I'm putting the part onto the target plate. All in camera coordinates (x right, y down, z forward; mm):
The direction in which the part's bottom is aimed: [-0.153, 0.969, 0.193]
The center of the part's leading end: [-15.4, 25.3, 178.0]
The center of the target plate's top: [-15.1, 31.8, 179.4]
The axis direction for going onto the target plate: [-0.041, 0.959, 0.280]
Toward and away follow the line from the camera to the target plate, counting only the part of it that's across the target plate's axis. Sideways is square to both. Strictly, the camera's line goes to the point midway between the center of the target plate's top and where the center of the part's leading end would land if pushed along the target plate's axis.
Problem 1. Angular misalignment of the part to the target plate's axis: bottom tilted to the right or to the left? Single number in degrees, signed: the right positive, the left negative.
-6.8

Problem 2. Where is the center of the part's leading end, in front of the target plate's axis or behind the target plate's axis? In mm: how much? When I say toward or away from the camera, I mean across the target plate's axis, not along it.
behind, 0.5 mm

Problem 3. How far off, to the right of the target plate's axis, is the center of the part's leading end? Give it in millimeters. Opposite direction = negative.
-0.6

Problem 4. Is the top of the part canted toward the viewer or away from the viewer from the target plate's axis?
away
